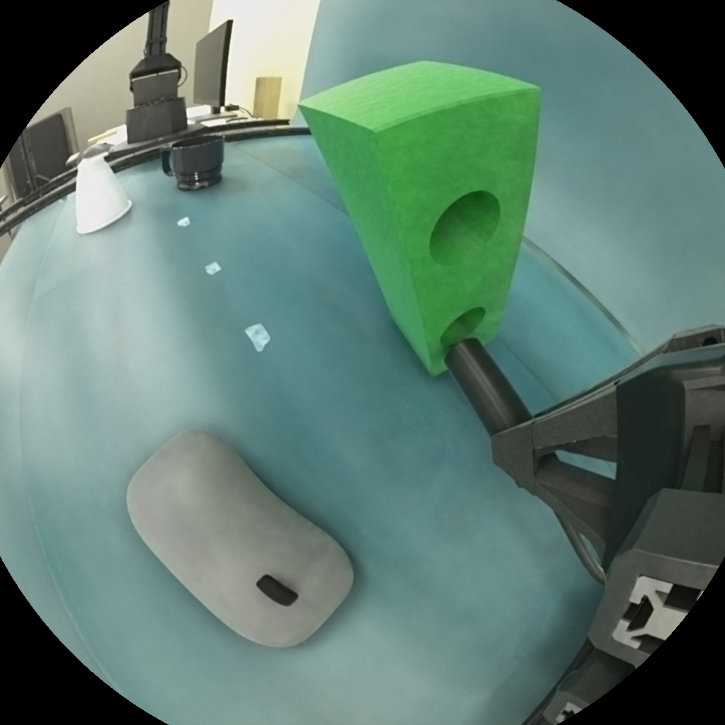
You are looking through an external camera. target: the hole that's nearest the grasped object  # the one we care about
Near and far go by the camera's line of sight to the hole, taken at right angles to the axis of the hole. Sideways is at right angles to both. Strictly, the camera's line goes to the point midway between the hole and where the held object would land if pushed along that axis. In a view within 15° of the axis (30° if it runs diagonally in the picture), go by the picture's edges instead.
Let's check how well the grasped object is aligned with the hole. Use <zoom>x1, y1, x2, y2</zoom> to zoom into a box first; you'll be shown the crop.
<zoom>390, 280, 570, 460</zoom>
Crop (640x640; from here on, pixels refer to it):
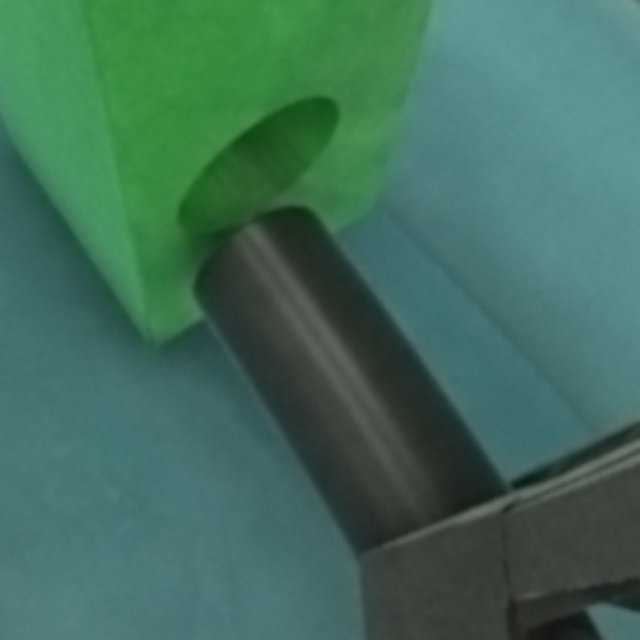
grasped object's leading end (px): [254, 255]
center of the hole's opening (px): [260, 168]
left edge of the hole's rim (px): [181, 230]
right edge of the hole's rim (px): [339, 106]
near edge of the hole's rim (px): [238, 135]
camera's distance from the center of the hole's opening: 13.9 cm
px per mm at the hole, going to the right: 7.2
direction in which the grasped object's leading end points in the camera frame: [-0.36, -0.75, 0.55]
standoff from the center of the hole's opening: 6 mm
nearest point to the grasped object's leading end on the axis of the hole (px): [286, 201]
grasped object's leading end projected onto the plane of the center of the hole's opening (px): [230, 223]

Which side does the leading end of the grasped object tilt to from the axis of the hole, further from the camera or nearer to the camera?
further

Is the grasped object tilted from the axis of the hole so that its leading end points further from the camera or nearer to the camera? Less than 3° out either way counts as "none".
further

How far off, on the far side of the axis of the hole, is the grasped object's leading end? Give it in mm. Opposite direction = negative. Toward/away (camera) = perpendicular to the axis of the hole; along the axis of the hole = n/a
10

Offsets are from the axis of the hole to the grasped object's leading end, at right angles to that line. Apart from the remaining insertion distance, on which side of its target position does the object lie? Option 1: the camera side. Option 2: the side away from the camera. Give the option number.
2
